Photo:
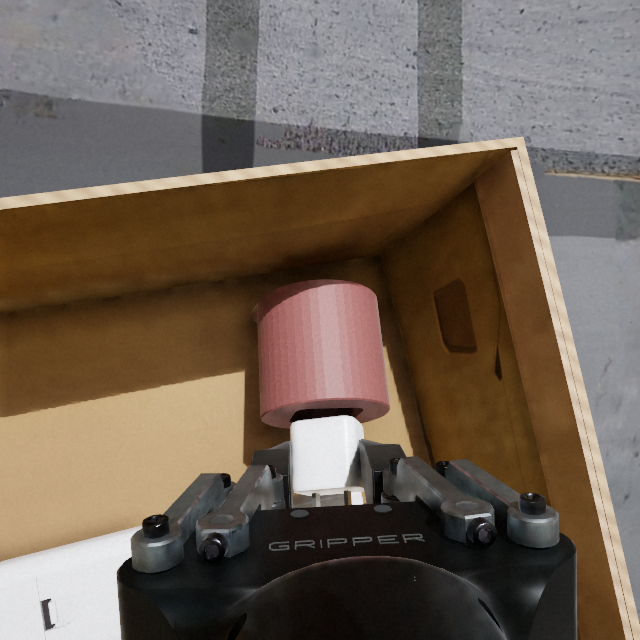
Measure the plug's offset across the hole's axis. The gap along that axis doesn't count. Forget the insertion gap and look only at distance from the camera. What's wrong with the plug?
Too close to the camera.
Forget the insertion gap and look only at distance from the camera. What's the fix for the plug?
Move it away from the camera.
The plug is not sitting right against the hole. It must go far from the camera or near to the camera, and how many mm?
Far from the camera, by 5 mm.
